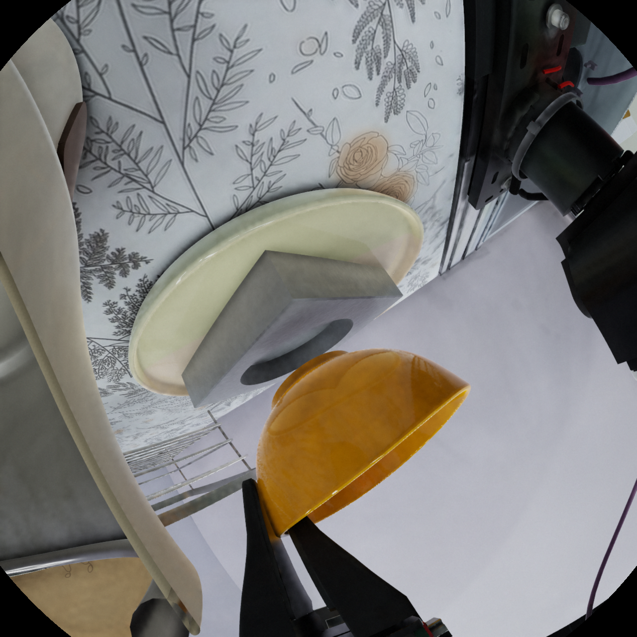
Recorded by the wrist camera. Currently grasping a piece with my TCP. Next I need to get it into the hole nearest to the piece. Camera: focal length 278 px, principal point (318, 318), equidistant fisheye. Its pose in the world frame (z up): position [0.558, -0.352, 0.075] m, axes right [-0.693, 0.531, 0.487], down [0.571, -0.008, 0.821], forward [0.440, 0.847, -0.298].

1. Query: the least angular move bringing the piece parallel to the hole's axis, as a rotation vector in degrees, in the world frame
[-13, 18, 0]
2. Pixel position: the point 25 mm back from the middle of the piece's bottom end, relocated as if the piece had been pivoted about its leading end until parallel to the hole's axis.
(337, 427)
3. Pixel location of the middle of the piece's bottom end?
(314, 387)
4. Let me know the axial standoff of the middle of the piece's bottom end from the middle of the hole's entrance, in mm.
26.9
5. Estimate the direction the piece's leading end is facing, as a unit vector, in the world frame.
[0.31, 0.22, -0.92]
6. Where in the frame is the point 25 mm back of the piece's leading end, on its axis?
(341, 422)
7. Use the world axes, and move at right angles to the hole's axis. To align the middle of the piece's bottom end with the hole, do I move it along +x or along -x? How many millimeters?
16.4 mm +x
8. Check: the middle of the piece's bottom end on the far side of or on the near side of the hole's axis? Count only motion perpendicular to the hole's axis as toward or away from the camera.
Near side
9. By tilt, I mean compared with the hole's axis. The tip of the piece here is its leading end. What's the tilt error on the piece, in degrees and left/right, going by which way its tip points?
7° left
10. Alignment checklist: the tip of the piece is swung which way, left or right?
left
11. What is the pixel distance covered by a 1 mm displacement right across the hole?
1.5
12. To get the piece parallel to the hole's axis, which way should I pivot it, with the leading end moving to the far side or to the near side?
Near side
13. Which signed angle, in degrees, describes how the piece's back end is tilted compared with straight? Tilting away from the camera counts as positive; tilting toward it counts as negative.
-21°
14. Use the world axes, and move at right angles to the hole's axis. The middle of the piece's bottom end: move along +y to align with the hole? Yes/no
Yes
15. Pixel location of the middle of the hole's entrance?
(298, 355)
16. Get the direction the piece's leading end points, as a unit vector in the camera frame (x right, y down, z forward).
[-0.55, -0.58, 0.60]
